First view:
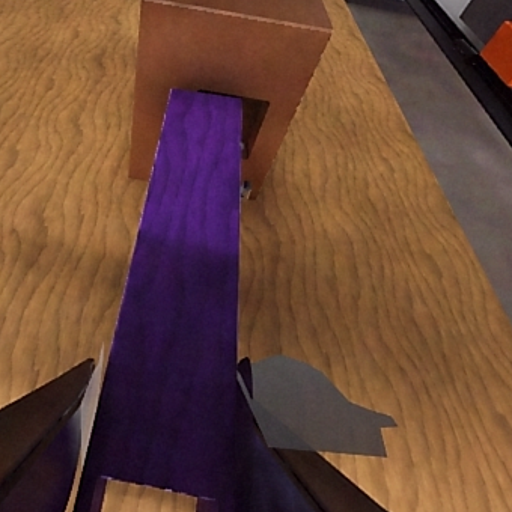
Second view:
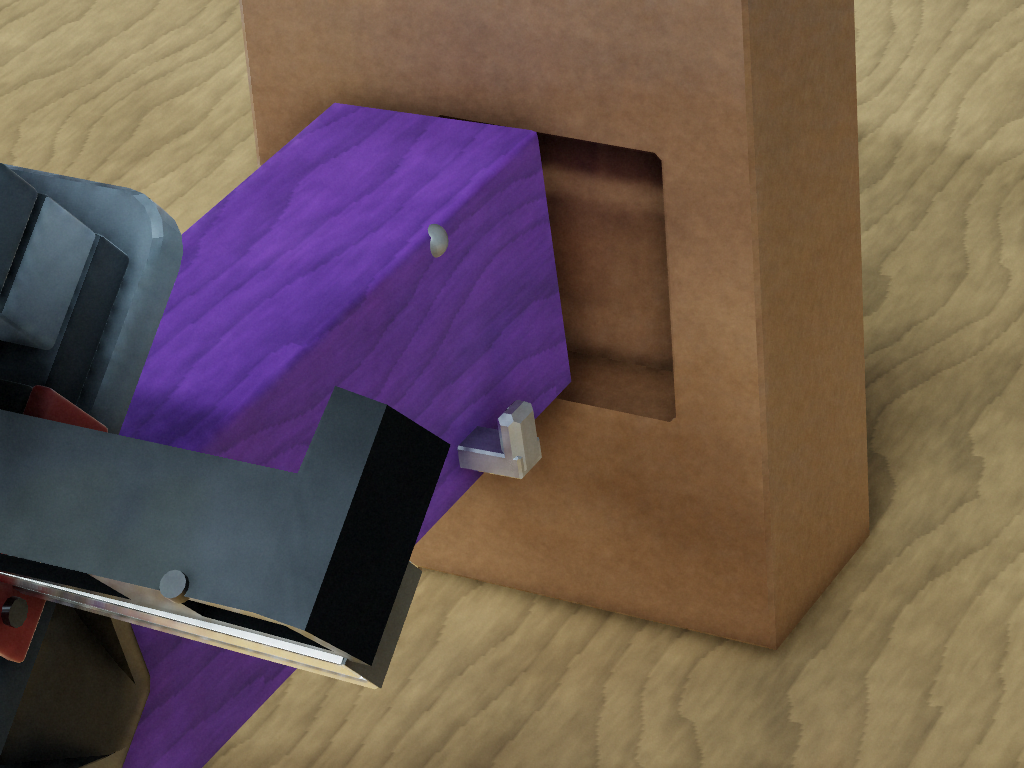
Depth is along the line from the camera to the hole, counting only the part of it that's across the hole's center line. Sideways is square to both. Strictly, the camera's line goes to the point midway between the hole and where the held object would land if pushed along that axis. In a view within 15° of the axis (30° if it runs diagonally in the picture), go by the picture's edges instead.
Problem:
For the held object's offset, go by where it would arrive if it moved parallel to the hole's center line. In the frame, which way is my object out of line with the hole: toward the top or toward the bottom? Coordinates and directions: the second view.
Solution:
top
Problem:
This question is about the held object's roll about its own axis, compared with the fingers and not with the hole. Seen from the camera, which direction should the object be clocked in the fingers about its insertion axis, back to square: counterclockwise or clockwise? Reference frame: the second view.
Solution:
clockwise
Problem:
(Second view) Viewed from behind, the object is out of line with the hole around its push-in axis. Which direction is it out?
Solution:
Counterclockwise
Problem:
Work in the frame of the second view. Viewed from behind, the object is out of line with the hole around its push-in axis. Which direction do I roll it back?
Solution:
Clockwise
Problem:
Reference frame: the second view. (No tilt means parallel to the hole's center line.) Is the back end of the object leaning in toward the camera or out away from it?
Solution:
away
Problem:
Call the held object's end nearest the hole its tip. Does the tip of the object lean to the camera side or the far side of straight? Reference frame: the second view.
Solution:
It leans to the camera side, by 2°.
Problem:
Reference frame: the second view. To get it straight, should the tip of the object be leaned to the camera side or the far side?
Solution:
Lean it 2° to the far side.
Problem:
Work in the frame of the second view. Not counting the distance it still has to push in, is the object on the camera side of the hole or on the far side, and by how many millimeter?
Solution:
On the far side, 5 mm.
